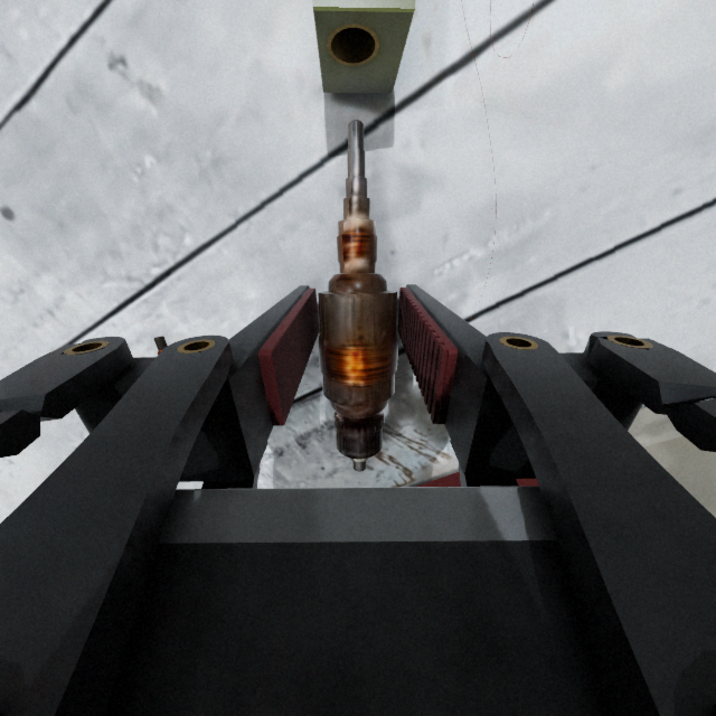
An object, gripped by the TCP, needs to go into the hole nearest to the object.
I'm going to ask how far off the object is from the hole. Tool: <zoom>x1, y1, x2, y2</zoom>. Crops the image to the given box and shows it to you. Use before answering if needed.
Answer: <zoom>180, 0, 460, 280</zoom>
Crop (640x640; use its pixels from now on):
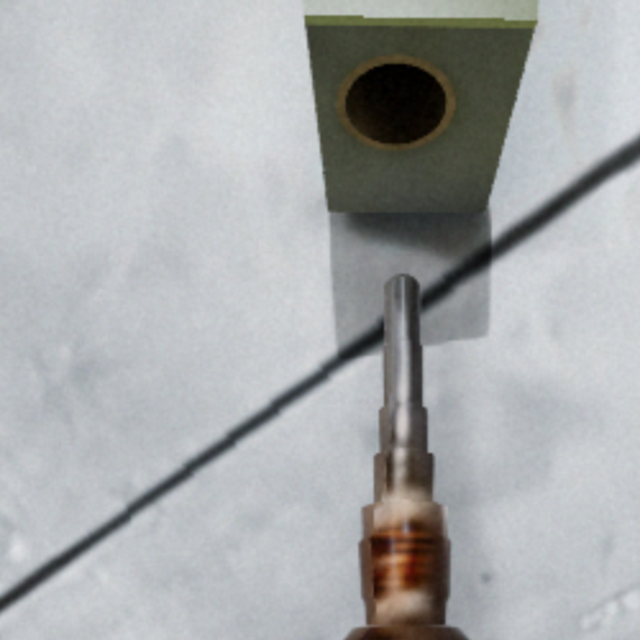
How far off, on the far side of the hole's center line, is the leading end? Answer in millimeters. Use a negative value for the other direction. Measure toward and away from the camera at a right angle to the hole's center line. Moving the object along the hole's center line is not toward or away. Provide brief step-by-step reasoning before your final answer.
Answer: Leading end at (402, 281), hole at (395, 107)
Gap along the axis ≈ 17.0 mm
Pushed straight in, it lands at (399, 142)
Its miss has a component of 35.7 px away from the camera
Scale that way ≈ 5.33 px/mm
Offset = 35.7 / 5.33 = 6.7 mm
So: 6.7
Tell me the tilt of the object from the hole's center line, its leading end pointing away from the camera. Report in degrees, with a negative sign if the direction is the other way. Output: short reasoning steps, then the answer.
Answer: If it were straight, the object would be seen about 67° from end-on
It's seen about 66° from end-on
Its back end leans 67 - 66 = 1° toward the camera, so its leading end points away from the camera
So: 1
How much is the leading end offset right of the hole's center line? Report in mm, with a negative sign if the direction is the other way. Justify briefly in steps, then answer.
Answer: Leading end at (402, 281), hole at (395, 107)
Gap along the axis ≈ 17.0 mm
Pushed straight in, it lands at (399, 142)
Its miss has a component of 3.1 px right
Scale that way ≈ 6.93 px/mm
Offset = 3.1 / 6.93 = 0.4 mm
So: 0.4
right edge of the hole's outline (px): (446, 105)
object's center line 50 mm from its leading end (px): (405, 615)
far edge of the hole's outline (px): (396, 144)
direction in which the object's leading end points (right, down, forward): [-0.01, -0.96, -0.30]
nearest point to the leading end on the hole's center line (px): (398, 258)
